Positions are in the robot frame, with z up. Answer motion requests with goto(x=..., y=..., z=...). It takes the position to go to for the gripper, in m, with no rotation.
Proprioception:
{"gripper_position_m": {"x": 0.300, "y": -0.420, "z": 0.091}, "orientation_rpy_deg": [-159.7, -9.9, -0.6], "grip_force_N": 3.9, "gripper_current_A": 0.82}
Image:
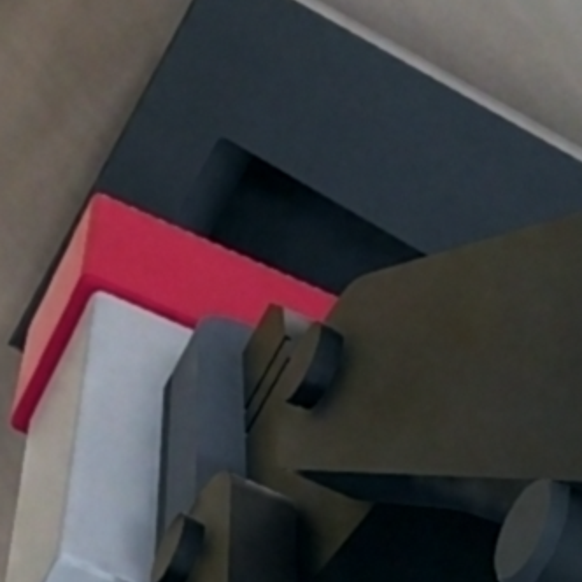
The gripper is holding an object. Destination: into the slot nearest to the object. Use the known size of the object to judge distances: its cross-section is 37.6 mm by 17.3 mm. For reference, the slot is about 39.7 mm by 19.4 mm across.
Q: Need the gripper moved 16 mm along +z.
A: goto(x=0.300, y=-0.420, z=0.107)
